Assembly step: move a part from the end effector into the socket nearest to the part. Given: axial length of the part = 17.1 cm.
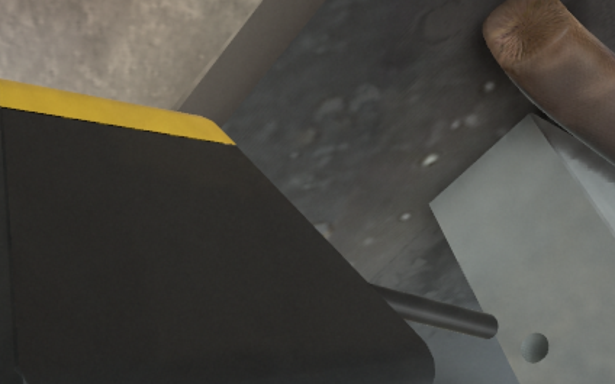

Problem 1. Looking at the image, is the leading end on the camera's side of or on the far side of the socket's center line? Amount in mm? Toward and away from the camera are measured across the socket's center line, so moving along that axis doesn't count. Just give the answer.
far side, 2 mm
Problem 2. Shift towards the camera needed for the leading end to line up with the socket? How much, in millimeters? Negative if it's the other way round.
2
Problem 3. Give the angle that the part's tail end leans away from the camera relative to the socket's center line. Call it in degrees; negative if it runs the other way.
-2
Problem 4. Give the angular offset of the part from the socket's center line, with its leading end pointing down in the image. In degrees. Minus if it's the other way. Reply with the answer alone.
-4
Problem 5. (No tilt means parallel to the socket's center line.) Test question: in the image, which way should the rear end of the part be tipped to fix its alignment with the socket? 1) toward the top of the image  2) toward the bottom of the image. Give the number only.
1
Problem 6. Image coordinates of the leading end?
(489,327)
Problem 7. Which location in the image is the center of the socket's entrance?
(534,347)
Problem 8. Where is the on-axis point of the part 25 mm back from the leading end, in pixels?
(397,301)
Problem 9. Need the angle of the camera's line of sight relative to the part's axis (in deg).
39°
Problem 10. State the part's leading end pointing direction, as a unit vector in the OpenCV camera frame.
[0.84, 0.27, 0.46]
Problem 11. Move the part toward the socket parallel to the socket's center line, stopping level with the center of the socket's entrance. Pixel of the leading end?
(528,343)
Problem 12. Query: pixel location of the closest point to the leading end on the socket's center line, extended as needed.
(495,332)
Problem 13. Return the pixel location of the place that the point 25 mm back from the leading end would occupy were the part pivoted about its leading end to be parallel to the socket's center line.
(397,289)
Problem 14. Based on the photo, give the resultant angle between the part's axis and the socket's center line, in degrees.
5°
